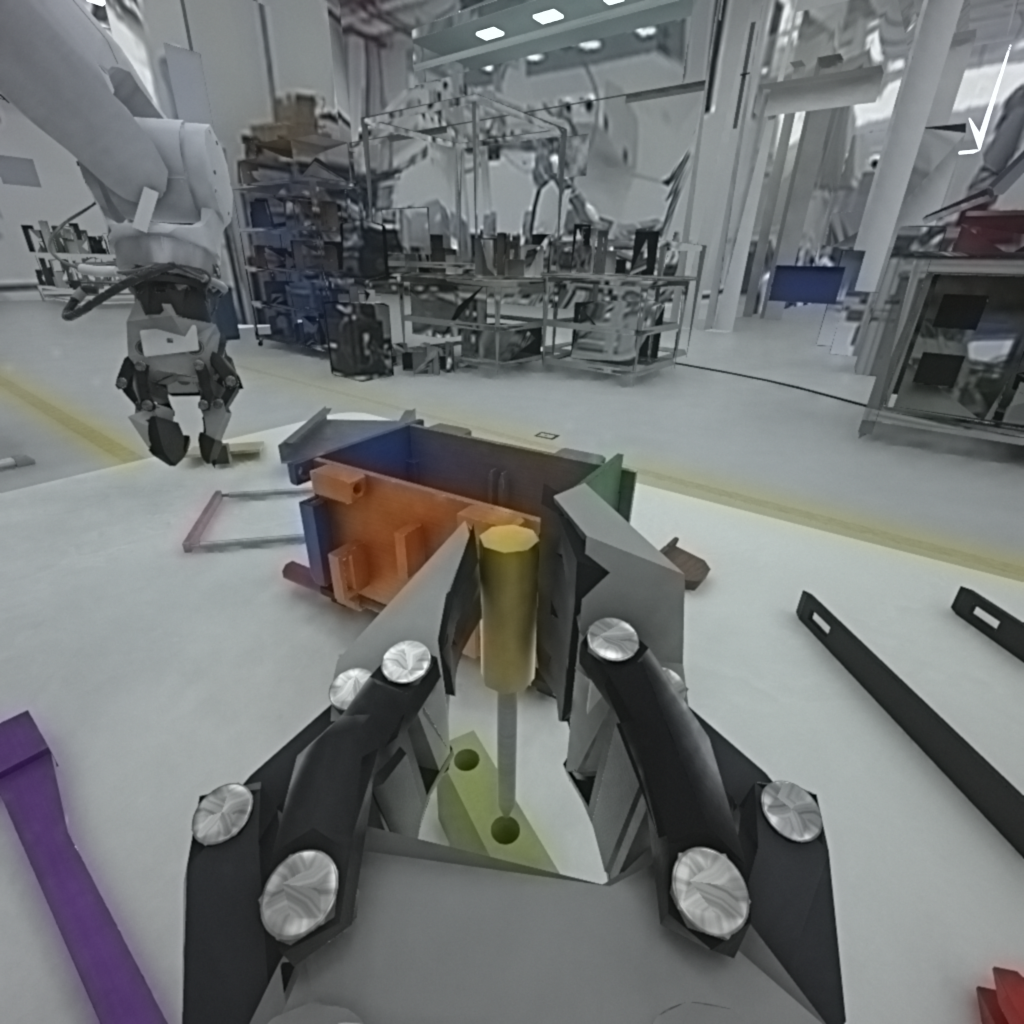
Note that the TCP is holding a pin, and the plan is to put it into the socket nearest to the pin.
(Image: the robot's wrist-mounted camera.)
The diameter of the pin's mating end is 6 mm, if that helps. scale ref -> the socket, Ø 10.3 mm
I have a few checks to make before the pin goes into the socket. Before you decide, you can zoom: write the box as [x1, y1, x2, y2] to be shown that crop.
[440, 730, 590, 880]
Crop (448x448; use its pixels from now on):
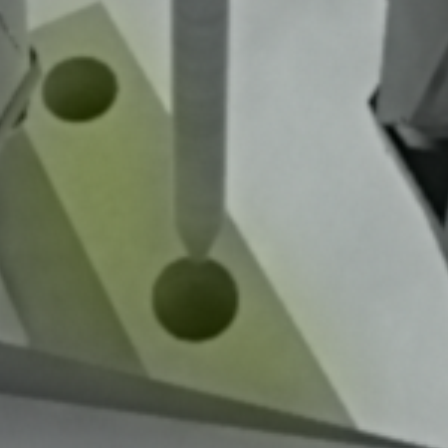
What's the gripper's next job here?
Shift the pin 3.7 mm away from the camera. Then slide it straight in.
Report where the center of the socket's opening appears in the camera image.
(195, 298)
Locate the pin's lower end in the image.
(197, 256)
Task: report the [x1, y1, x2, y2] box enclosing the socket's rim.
[151, 255, 238, 342]
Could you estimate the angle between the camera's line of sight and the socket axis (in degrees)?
32.6°
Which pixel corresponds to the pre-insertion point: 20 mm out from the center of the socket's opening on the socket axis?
(199, 184)
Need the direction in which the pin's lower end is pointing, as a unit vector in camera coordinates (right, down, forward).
[-0.01, 0.91, 0.42]
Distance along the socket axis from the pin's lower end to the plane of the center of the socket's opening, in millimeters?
13.2 mm
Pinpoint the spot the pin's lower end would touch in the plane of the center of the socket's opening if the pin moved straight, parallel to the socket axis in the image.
(195, 330)
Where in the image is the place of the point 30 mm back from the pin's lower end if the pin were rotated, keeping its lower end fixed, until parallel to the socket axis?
(204, 67)
